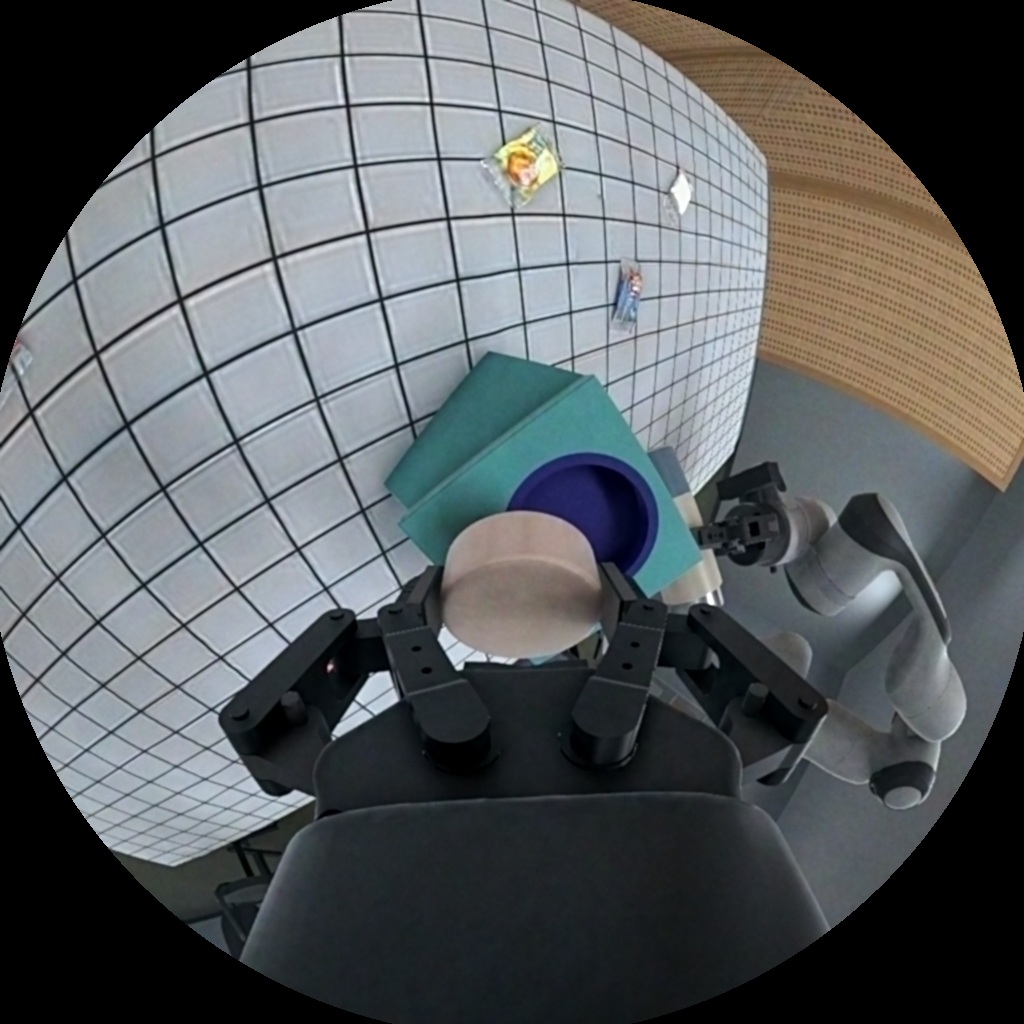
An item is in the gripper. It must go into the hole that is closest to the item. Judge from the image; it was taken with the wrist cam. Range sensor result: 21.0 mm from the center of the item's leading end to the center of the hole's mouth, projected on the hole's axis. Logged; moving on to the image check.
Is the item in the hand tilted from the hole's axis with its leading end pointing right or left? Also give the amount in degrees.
right, 4°
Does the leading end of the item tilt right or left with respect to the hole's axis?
right
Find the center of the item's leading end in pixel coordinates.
[520, 570]
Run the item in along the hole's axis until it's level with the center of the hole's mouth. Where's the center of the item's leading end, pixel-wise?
[519, 548]
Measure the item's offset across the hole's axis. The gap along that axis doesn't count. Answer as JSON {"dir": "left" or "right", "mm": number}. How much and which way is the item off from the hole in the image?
{"dir": "left", "mm": 32.1}
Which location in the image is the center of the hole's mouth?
[583, 532]
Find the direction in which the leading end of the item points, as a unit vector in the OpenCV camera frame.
[-0.01, -0.59, 0.80]
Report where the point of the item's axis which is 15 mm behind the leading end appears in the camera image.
[521, 596]
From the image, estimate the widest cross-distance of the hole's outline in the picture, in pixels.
138 px
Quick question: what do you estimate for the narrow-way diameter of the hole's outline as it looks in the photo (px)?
124 px
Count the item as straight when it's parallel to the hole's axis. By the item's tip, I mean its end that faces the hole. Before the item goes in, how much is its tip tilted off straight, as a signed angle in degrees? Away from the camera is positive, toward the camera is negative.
-15°
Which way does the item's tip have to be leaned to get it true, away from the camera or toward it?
Away
